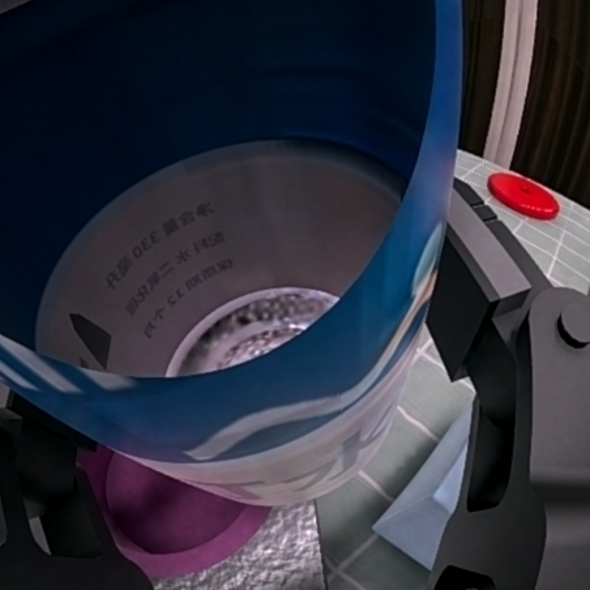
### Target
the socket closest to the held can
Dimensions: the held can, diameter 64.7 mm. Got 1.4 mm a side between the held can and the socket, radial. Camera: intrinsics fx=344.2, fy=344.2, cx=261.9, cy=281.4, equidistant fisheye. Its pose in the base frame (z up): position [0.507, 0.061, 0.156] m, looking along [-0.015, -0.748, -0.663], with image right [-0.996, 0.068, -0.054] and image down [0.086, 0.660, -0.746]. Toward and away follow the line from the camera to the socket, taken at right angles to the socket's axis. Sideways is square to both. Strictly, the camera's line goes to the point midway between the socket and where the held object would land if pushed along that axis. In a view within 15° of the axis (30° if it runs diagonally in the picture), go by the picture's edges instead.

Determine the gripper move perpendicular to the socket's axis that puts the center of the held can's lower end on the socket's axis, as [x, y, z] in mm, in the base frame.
[41.3, 9.9, 0.0]
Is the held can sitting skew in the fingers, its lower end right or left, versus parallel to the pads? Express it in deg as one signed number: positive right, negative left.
-1
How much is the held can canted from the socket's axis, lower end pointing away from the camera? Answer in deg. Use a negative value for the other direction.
2
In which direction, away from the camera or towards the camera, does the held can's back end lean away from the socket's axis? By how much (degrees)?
2 deg towards
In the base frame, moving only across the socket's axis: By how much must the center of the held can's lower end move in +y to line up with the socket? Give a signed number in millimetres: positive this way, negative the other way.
10
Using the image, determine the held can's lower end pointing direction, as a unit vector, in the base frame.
[-0.17, -0.10, -0.98]
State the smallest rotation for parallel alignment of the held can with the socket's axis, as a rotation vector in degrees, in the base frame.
[6, -10, 0]
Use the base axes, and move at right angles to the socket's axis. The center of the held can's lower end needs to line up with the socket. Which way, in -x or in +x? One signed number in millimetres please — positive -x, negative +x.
-41
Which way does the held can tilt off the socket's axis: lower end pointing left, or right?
right
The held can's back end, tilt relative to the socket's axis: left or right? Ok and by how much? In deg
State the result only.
11 deg left
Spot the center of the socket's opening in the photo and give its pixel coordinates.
x=156, y=453
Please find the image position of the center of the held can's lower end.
x=280, y=397
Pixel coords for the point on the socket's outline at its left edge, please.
x=68, y=480
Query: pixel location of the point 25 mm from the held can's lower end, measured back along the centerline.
x=261, y=356
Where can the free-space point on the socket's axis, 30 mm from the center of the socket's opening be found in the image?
x=121, y=412
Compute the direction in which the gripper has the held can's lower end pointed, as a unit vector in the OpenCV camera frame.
[0.22, 0.65, 0.73]
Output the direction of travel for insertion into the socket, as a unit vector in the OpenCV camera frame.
[0.05, 0.75, 0.66]
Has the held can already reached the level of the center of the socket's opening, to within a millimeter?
no
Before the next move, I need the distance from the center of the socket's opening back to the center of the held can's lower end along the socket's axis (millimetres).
17
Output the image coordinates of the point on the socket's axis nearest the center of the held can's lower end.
x=138, y=433
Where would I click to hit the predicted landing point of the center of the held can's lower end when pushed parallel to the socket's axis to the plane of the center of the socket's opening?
x=280, y=421
